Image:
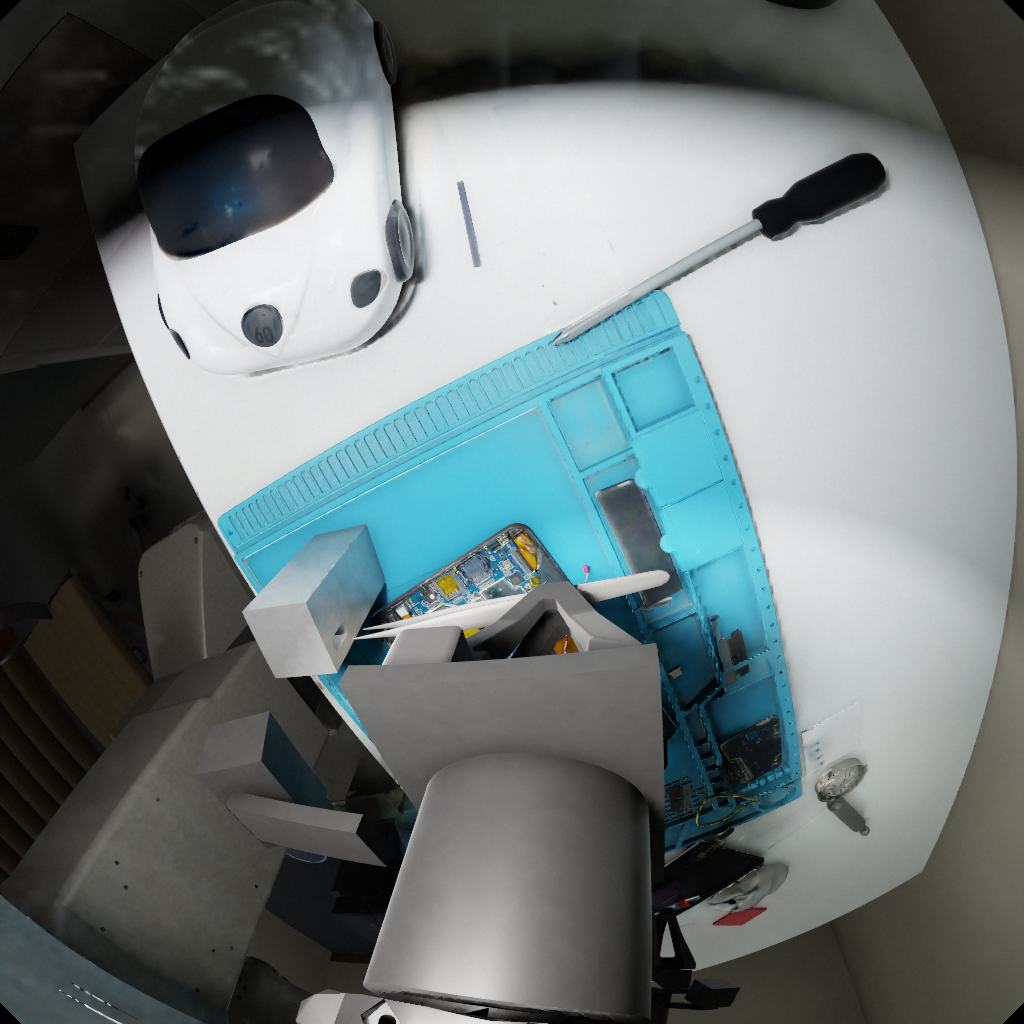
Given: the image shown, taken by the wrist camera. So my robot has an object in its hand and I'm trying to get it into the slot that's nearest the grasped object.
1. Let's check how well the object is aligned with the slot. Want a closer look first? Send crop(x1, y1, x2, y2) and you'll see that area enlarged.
crop(260, 550, 470, 760)
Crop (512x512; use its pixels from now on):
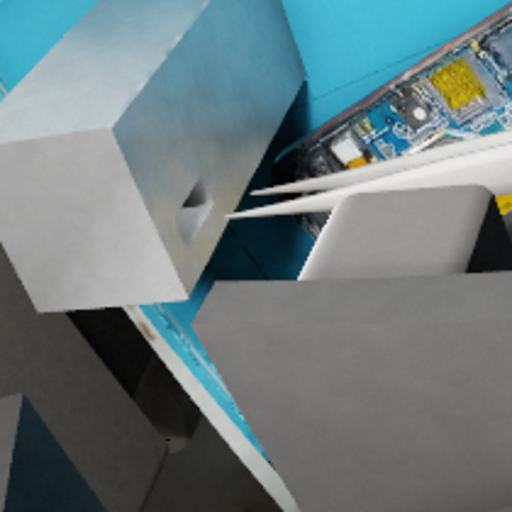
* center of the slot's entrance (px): (195, 210)
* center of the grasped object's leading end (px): (238, 205)
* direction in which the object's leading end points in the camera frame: [-0.98, 0.21, 0.07]
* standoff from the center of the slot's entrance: 11.4 mm
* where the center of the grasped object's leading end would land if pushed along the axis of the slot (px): (183, 212)

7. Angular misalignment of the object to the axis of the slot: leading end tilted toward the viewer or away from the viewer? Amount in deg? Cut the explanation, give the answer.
1.2° toward

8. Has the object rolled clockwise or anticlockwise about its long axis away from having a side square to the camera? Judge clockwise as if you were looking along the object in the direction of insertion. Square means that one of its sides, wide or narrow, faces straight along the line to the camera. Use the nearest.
anticlockwise

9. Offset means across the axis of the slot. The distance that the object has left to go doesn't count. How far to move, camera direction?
4.6 mm away from the camera.

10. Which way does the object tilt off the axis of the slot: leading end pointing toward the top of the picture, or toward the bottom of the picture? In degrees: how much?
0.6° down

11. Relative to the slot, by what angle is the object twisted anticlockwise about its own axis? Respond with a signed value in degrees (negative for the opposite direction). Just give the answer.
-14.7

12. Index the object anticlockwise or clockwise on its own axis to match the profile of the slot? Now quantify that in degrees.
14.7° anticlockwise
